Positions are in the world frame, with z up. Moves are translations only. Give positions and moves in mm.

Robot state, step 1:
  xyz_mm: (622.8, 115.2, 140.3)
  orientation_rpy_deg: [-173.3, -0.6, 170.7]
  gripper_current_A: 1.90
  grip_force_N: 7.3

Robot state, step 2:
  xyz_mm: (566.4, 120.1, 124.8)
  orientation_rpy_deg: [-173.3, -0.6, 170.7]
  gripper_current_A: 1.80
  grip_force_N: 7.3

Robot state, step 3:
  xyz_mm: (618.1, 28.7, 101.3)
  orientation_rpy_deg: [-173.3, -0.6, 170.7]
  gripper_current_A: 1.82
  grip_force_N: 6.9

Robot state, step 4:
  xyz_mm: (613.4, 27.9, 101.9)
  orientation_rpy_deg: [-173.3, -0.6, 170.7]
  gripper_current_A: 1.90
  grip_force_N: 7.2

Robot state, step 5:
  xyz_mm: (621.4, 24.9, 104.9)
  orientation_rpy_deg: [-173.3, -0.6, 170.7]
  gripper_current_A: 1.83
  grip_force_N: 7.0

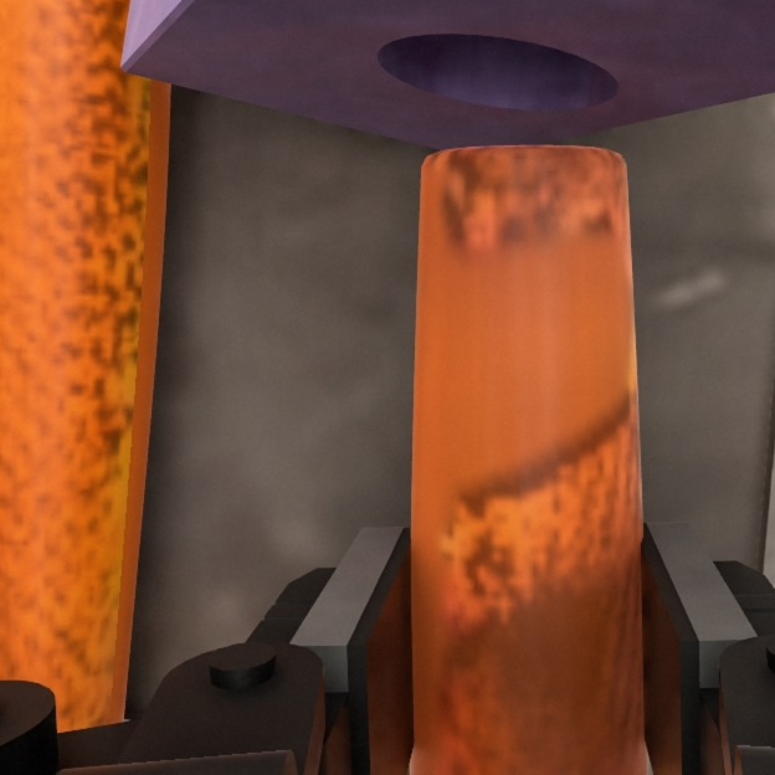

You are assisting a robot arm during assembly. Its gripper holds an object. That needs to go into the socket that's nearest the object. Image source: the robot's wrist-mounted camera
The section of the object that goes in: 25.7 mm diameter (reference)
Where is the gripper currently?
(621.4, 24.9, 104.9)
